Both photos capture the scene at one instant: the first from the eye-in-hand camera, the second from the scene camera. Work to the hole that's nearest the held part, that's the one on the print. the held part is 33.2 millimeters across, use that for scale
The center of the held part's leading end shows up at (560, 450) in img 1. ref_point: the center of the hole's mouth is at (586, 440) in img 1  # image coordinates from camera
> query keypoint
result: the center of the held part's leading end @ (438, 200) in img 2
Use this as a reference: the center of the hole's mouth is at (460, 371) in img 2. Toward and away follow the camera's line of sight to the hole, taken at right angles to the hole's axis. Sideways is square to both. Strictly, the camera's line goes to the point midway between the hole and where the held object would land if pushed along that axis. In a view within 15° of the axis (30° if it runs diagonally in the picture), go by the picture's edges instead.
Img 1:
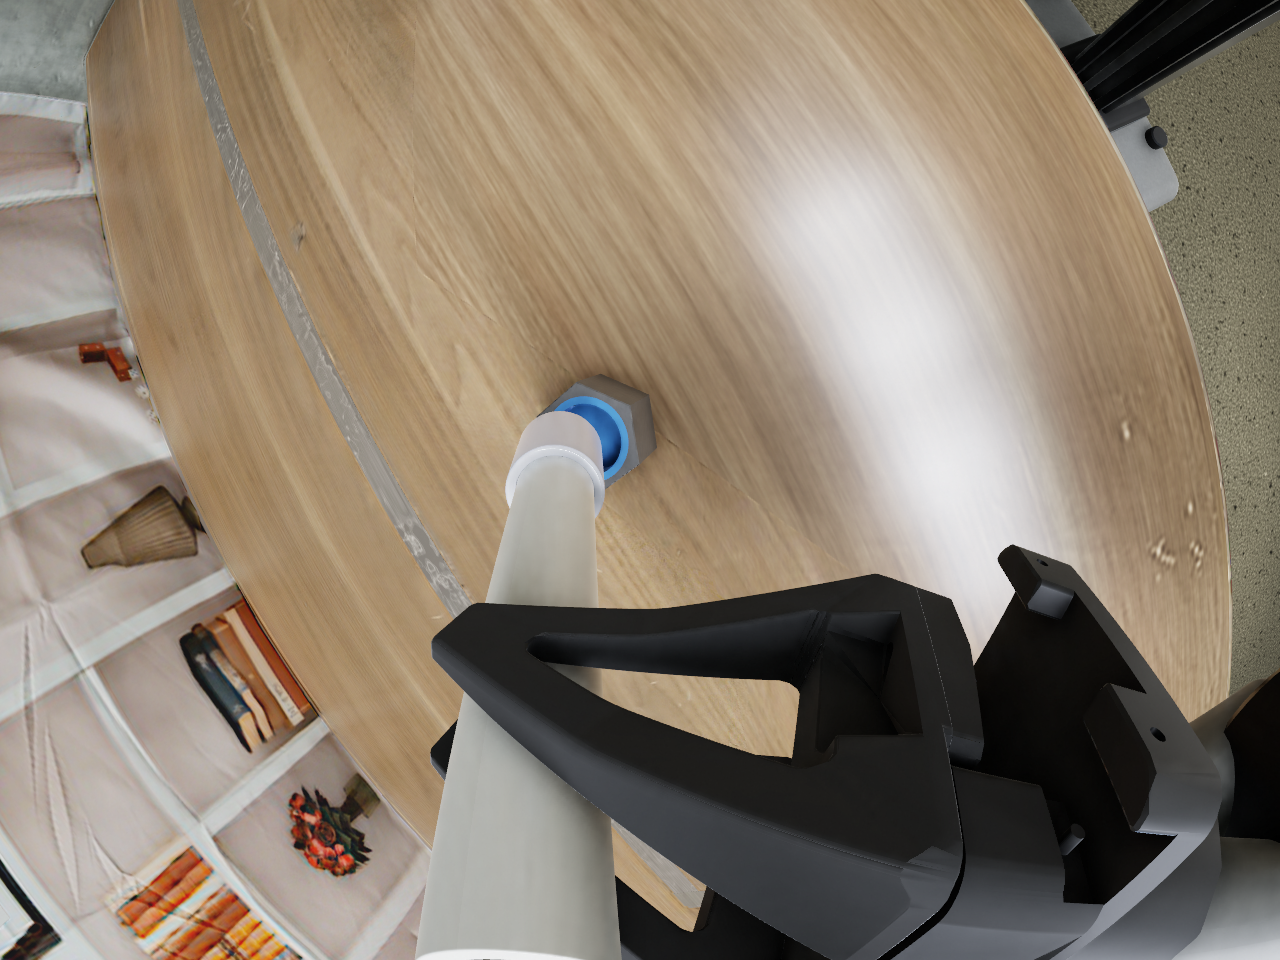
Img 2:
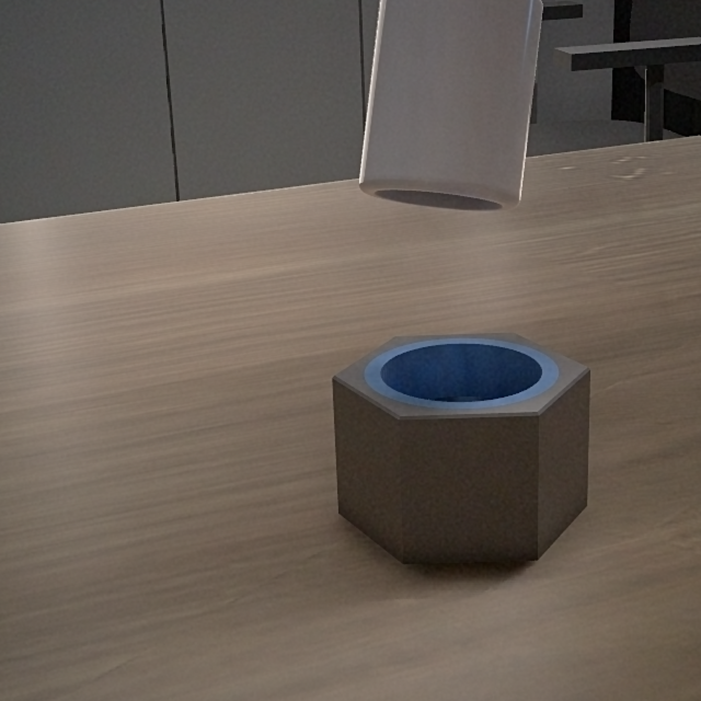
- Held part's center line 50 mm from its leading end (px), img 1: (553, 503)
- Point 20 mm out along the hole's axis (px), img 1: (569, 450)
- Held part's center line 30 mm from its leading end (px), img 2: (455, 54)
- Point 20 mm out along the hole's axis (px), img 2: (459, 280)
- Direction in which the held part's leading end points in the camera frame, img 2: [-0.11, 0.99, 0.00]
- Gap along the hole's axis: 36.2 mm
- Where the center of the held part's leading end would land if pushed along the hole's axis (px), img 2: (441, 365)
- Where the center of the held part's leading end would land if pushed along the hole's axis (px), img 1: (592, 431)
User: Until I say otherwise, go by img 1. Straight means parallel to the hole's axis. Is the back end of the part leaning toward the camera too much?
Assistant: Yes
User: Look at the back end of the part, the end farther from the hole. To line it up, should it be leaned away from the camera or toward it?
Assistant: Away
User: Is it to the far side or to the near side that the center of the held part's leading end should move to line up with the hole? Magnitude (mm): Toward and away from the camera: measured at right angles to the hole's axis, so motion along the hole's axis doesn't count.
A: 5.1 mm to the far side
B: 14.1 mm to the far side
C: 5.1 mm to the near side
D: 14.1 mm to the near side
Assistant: A
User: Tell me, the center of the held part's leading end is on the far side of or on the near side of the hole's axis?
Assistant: Near side
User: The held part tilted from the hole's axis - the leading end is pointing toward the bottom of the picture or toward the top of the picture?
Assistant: Up
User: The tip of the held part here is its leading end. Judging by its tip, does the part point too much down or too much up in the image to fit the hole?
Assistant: up
